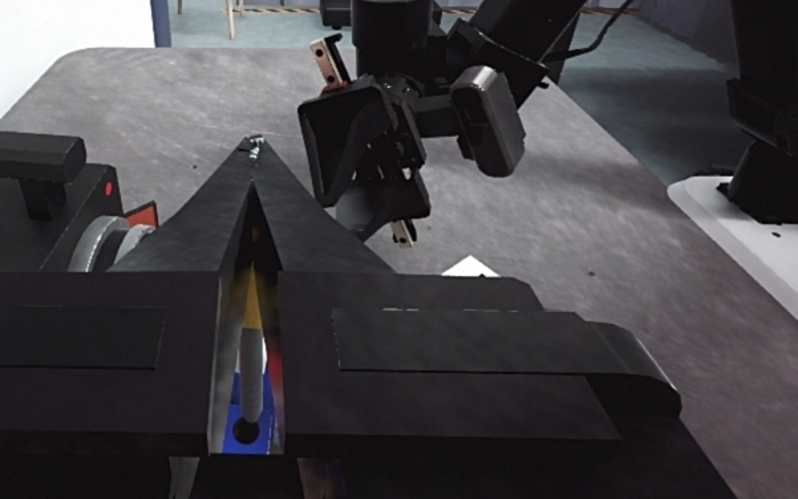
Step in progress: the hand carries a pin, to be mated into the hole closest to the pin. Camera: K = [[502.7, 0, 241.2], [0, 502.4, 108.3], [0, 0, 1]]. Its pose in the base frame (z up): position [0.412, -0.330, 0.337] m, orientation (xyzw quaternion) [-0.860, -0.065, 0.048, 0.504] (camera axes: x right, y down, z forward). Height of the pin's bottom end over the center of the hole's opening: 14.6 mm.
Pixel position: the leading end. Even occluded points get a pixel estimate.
(251, 416)
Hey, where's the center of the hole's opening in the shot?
(246, 430)
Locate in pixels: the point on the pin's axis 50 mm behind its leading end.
(251, 309)
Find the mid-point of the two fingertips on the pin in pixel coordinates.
(252, 161)
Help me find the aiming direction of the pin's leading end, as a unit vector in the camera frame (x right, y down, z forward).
[0.01, 0.88, 0.48]
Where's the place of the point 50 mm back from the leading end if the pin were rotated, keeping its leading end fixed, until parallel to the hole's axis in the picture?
(250, 309)
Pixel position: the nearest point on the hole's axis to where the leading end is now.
(245, 405)
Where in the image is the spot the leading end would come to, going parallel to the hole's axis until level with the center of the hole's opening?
(251, 441)
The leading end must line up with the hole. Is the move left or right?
Left
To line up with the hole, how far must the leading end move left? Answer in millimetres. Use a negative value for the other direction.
+1.8
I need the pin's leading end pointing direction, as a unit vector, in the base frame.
[0.00, -0.01, -1.00]
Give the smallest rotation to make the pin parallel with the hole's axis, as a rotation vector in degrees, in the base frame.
[0, 0, 0]
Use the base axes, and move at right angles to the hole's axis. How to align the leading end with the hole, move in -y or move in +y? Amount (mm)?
+y, 3.3 mm
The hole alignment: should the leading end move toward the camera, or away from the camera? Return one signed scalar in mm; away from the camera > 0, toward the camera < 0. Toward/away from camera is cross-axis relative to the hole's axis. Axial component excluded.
+3.7
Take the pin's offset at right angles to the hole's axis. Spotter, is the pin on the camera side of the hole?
Yes
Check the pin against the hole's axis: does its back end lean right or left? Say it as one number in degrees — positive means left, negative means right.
0
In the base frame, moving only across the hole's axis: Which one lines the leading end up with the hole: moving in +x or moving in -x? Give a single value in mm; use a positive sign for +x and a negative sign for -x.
-2.4
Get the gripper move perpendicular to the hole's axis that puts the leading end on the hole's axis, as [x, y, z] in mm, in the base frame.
[-2.4, 3.3, 0.0]
